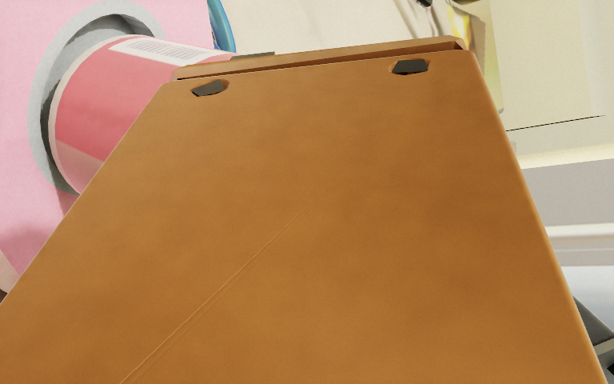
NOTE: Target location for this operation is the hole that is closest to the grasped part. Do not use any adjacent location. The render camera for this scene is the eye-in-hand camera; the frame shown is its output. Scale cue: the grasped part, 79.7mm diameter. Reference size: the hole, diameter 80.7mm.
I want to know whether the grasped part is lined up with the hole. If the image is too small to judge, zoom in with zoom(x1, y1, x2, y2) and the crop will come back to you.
zoom(0, 0, 350, 350)
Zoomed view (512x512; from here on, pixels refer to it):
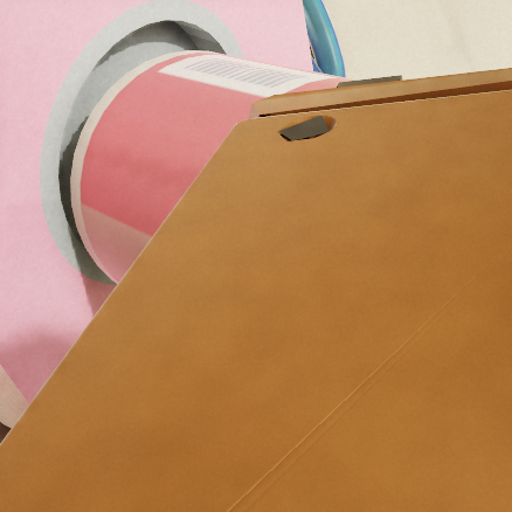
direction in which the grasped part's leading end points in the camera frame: [-0.74, -0.28, 0.62]
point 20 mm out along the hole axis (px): [211, 166]

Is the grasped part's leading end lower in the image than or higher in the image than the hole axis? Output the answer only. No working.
lower

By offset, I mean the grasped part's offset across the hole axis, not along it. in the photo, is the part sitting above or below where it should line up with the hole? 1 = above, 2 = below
2
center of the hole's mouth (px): [161, 148]
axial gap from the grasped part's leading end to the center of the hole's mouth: 17 mm
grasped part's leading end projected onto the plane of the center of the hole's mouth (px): [154, 165]
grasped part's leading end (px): [197, 181]

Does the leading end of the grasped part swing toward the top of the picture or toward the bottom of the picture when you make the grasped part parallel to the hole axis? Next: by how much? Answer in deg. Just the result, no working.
0°

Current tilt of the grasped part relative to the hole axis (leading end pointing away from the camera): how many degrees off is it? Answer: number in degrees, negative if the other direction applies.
20
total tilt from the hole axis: 20°
